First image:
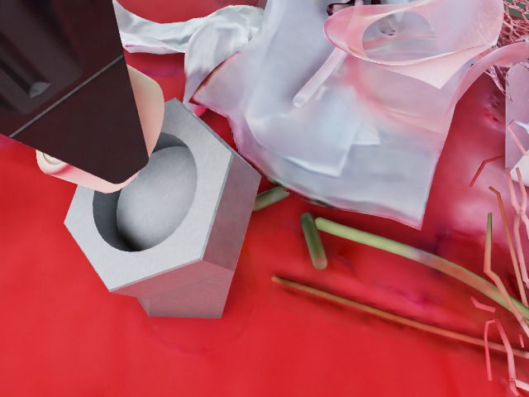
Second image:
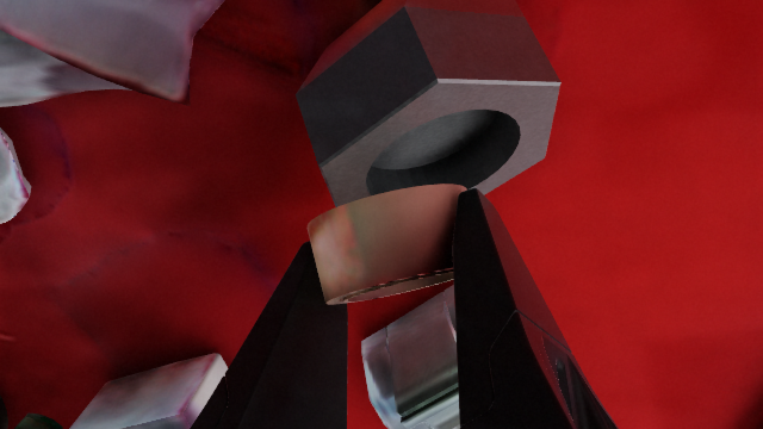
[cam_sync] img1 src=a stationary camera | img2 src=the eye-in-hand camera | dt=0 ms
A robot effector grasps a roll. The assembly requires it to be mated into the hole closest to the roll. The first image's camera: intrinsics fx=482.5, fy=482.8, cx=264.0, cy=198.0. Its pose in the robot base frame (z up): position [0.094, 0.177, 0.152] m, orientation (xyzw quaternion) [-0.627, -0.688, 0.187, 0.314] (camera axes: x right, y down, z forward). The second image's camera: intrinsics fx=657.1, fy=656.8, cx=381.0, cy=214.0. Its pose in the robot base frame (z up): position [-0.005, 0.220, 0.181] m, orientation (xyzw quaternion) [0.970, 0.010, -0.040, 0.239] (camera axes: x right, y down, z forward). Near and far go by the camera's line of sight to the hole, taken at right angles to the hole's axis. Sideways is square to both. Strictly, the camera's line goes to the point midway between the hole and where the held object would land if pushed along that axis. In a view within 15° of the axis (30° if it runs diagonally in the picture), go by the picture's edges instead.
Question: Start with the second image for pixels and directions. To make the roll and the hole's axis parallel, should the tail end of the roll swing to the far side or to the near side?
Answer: near side
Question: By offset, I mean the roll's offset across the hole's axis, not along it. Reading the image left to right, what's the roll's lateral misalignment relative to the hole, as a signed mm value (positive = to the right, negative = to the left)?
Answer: -15.6 mm
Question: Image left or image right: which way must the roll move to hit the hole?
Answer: Image right
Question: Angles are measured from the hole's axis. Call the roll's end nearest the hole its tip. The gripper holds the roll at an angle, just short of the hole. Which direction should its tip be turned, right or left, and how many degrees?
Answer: Left, 6 degrees
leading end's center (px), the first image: [125, 135]
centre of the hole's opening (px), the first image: [142, 190]
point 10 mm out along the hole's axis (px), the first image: [120, 178]
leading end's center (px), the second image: [386, 207]
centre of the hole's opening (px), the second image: [443, 162]
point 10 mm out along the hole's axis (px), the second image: [459, 199]
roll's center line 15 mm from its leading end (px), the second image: [404, 272]
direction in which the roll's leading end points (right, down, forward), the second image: [-0.25, -0.94, 0.21]
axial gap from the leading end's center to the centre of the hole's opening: 6.5 mm
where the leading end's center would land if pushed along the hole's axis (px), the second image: [377, 183]
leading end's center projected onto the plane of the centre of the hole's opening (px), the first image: [139, 143]
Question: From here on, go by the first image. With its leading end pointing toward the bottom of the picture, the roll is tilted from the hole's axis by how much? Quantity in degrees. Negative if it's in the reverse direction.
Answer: -7
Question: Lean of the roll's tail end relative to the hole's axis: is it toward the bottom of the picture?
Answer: yes
